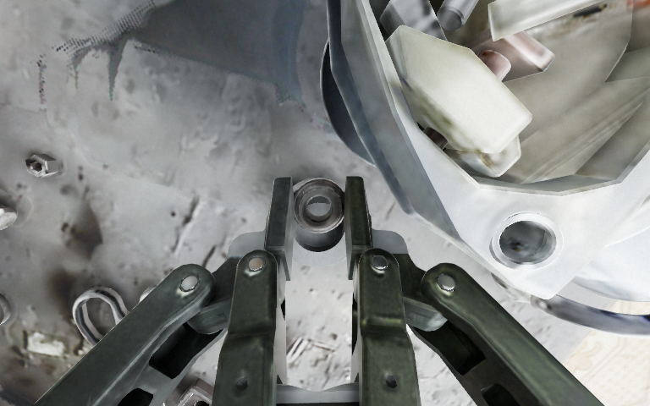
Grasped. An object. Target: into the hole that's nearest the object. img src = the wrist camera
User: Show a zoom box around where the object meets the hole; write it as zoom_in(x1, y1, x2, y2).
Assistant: zoom_in(250, 140, 440, 330)
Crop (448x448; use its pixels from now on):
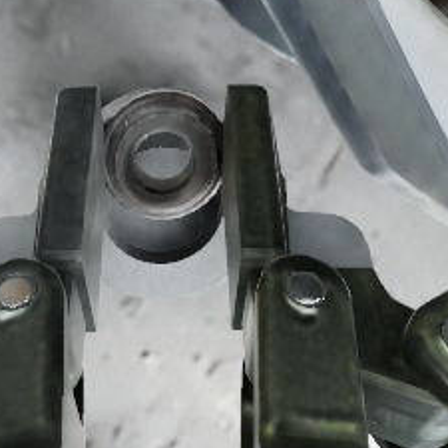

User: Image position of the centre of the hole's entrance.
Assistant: [162, 207]

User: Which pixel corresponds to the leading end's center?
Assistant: [163, 151]

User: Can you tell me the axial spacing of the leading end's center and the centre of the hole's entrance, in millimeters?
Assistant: 2

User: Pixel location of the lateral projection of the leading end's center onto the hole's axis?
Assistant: [162, 210]

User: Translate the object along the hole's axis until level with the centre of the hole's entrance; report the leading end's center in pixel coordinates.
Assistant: [163, 148]

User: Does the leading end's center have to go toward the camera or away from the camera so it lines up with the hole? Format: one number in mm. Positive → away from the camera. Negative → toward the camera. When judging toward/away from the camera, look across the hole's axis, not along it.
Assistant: 13

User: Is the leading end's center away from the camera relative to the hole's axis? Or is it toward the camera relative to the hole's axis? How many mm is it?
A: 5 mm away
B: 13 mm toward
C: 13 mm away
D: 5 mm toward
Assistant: B

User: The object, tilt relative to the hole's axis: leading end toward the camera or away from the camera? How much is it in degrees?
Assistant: 5° away

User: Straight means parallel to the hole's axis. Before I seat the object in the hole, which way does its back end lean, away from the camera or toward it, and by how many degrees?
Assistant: Toward the camera, by 5 degrees.
